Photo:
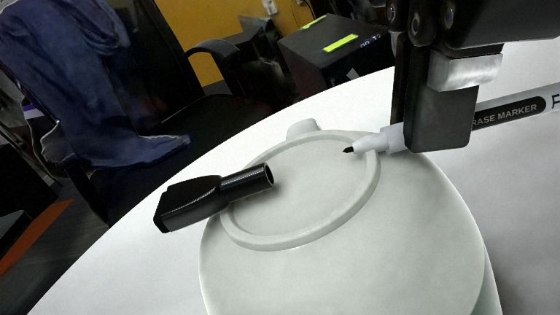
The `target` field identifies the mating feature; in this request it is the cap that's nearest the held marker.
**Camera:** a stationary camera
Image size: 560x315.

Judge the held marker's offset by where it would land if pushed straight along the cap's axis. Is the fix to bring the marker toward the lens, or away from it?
Toward the lens, 3.2 mm.

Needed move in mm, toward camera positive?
3.2 mm

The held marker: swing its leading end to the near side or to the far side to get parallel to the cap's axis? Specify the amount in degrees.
Far side, 12°

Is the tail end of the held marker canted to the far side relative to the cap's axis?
Yes

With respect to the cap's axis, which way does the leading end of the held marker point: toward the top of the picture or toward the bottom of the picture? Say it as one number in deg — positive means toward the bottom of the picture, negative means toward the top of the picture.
-5

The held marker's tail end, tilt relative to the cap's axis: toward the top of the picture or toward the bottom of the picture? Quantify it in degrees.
Down, 5°
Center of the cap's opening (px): (269, 174)
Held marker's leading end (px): (342, 151)
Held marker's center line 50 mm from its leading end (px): (474, 117)
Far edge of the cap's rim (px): (271, 173)
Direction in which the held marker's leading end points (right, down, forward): [-0.97, 0.25, 0.00]
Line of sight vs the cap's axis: 76°
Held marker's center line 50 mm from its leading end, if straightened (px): (481, 101)
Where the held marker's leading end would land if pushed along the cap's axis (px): (272, 176)
